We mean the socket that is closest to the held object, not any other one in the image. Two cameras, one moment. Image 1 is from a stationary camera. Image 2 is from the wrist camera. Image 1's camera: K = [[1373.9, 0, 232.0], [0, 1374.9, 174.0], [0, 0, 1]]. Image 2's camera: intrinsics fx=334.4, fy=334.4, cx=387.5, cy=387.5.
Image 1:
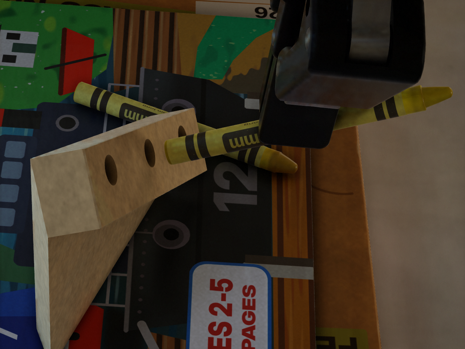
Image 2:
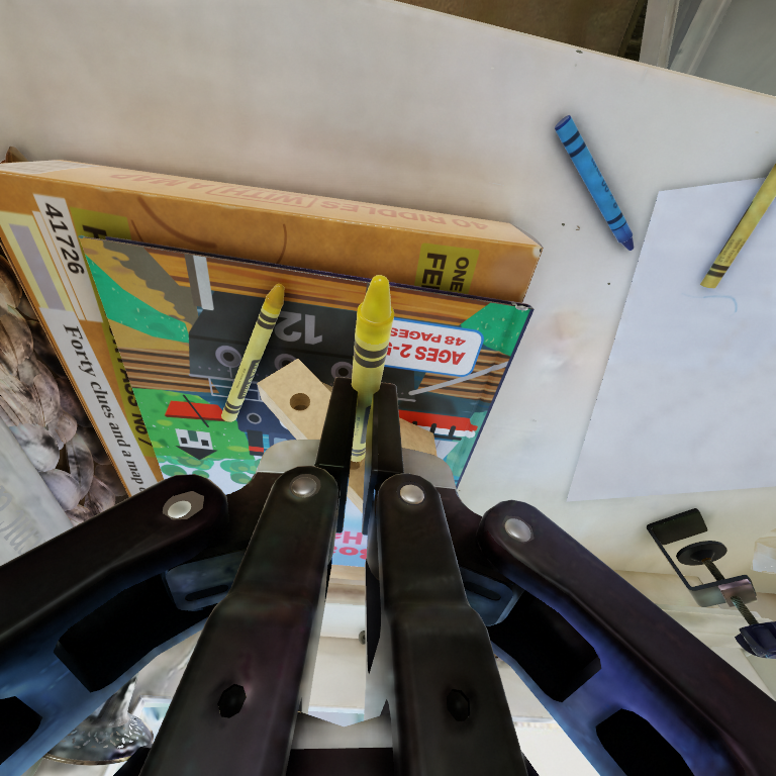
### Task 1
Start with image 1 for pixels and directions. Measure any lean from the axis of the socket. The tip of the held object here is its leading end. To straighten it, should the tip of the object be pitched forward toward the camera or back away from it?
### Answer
The tip should be pitched back away from the camera.
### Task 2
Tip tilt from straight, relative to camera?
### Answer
3° toward the camera.
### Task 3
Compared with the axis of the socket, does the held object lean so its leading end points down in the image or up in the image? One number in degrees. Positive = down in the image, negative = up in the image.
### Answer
2
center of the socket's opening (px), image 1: (149, 153)
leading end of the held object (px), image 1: (168, 152)
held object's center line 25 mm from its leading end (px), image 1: (243, 136)
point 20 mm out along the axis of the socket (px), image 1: (208, 142)
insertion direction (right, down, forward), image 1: [-0.94, 0.17, 0.28]
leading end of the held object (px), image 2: (356, 453)
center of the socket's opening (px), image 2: (352, 459)
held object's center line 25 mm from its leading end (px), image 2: (359, 427)
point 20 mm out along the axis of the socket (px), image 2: (358, 442)
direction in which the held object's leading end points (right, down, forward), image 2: [-0.13, 0.53, 0.84]
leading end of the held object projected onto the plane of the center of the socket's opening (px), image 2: (354, 457)
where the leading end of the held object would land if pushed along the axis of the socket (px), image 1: (150, 156)
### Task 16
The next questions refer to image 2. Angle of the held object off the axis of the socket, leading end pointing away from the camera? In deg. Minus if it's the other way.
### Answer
-1
